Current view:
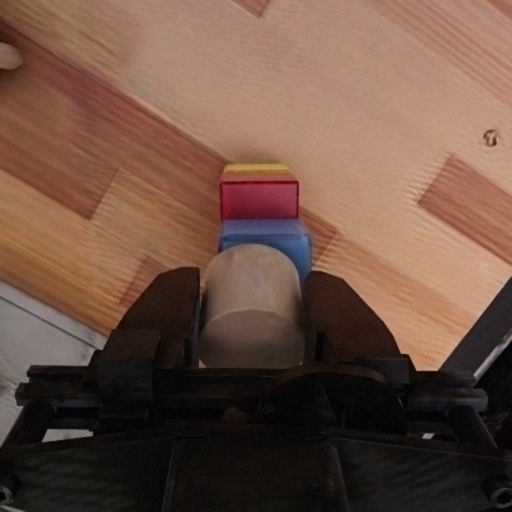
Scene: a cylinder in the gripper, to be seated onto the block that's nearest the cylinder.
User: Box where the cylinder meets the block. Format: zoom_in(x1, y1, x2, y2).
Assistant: zoom_in(120, 200, 330, 410)
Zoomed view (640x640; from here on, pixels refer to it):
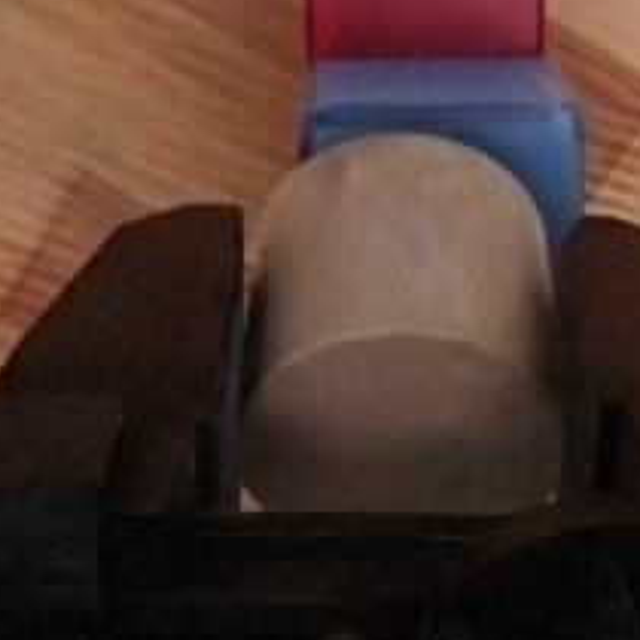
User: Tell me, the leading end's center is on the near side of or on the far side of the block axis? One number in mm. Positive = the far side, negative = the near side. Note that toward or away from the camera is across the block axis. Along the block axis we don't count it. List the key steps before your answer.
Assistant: Leading end at (400, 247), block at (442, 243)
Gap along the axis ≈ 6.1 mm
Pushed straight on, it lands at (399, 230)
Its miss has a component of 18.5 px to the near side
Scale that way ≈ 9.03 px/mm
Offset = 18.5 / 9.03 = 2.0 mm
Final answer: -2.0
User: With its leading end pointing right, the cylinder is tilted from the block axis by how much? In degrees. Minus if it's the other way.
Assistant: 4
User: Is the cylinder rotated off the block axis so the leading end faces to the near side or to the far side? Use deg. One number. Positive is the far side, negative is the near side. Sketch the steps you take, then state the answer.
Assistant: Leading end at (400, 247)
20 mm back along its center line: (400, 385)
If it were straight, that would be at (405, 315)
The difference has a component of 74.2 px to the far side
At about 10.34 px/mm, that's 74.2 / 10.34 = 7.2 mm
Its tail end leans asin(7.2 / 20) = 21° that way, so its leading end points to the near side
Final answer: -21
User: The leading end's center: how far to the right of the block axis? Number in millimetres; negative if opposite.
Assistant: -4.3
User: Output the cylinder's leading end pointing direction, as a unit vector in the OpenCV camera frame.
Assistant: [-0.01, -0.59, 0.81]
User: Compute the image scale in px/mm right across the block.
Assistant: 9.4
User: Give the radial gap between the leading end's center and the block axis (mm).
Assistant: 4.8 mm
